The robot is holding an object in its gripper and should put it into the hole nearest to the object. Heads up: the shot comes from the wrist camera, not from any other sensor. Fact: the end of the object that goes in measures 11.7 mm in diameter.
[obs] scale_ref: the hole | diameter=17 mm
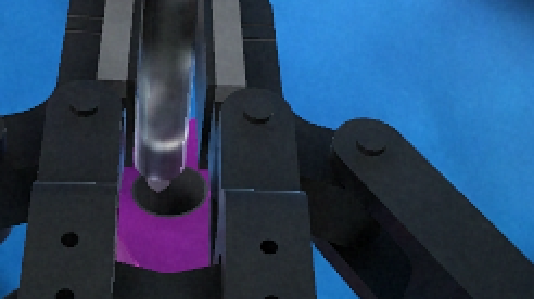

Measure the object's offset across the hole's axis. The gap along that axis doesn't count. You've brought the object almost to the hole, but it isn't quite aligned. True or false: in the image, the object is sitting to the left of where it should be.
True
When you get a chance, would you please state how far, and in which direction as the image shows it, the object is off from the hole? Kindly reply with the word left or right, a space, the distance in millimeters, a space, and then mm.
left 2.9 mm
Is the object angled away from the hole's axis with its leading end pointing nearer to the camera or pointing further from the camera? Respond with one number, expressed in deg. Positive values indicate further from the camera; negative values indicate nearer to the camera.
4.6
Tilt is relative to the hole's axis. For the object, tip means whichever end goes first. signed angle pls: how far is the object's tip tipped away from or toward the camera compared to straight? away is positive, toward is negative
+4.6°
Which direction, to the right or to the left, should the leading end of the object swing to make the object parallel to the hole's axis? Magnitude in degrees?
right, 3.5°
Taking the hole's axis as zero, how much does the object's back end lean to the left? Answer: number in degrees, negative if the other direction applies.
-3.5
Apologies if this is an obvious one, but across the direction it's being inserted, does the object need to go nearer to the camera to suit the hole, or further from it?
further
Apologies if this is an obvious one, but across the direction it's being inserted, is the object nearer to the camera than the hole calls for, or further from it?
nearer
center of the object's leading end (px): (157, 190)
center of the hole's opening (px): (169, 189)
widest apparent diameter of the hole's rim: 71 px
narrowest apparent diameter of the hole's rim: 50 px
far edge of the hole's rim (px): (169, 165)
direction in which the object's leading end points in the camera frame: [-0.08, 0.75, 0.66]
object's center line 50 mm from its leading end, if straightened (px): (153, 18)
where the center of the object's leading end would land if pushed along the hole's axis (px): (157, 196)
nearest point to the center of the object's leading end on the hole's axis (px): (169, 184)
